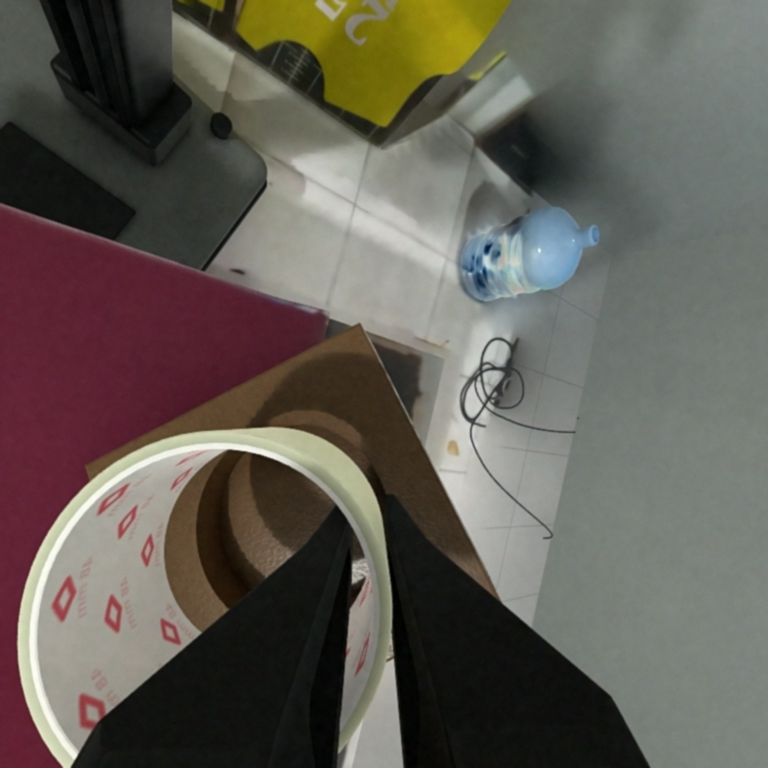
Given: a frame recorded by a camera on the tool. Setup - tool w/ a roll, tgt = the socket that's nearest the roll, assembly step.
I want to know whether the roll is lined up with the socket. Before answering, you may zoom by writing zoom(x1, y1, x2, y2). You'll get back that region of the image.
zoom(90, 318, 540, 768)
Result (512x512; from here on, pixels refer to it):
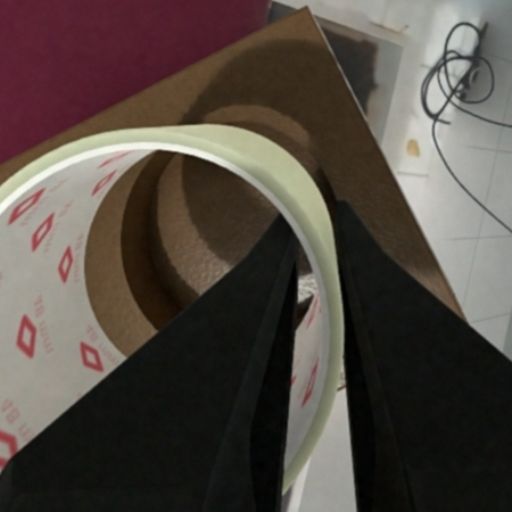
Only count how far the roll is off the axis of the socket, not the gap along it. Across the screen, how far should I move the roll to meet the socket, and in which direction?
2.0 mm to the left
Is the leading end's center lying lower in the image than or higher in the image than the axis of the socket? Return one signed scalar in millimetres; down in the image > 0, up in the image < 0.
+0.3
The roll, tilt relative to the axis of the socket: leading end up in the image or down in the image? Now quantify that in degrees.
2° up
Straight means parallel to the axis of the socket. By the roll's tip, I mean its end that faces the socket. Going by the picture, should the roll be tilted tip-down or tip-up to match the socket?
tip-down
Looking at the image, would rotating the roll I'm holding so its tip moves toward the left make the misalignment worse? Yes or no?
Yes
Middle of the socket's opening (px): (227, 234)
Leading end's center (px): (204, 255)
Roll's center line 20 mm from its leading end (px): (183, 281)
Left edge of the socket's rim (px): (120, 231)
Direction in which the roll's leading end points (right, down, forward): [-0.04, 0.11, 0.99]
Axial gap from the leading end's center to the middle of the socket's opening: 24.6 mm
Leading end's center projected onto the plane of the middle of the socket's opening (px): (232, 235)
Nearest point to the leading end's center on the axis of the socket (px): (198, 254)
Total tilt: 9°
